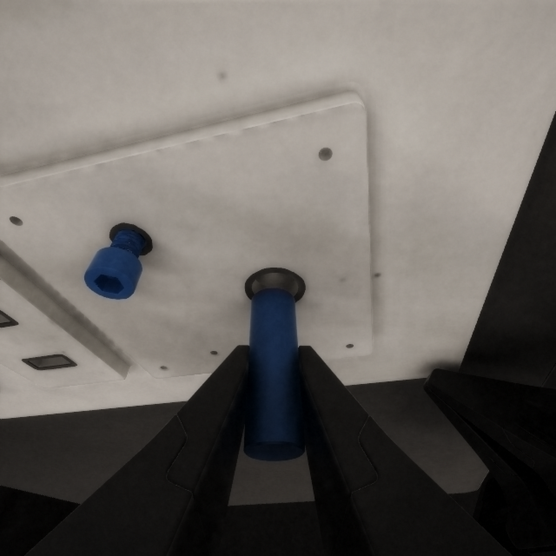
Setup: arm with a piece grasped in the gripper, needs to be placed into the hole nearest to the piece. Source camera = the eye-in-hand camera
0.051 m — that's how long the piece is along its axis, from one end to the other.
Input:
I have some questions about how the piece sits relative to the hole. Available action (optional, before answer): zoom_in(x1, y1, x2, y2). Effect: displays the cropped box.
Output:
zoom_in(180, 210, 430, 460)
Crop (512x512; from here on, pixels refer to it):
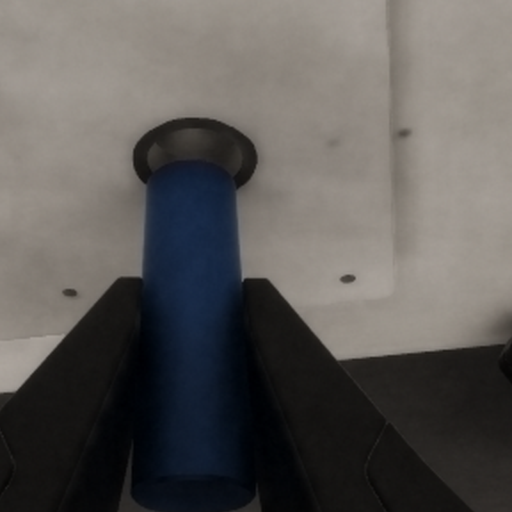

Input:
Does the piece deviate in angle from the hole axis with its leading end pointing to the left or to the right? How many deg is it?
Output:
Left, 1 deg

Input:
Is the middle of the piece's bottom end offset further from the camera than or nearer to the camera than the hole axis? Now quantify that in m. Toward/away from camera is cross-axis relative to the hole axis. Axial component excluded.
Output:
Further, 0.005 m

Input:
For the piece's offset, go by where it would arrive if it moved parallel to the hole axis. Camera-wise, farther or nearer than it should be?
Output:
Farther

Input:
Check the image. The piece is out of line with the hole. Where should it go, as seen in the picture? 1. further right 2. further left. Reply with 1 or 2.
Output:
1

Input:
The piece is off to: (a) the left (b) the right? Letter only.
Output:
a
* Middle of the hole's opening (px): (194, 162)
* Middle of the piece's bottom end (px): (191, 187)
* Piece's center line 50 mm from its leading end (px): (190, 493)
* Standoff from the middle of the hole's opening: 0.001 m
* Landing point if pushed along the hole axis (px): (191, 181)
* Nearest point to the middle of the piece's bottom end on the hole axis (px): (194, 167)
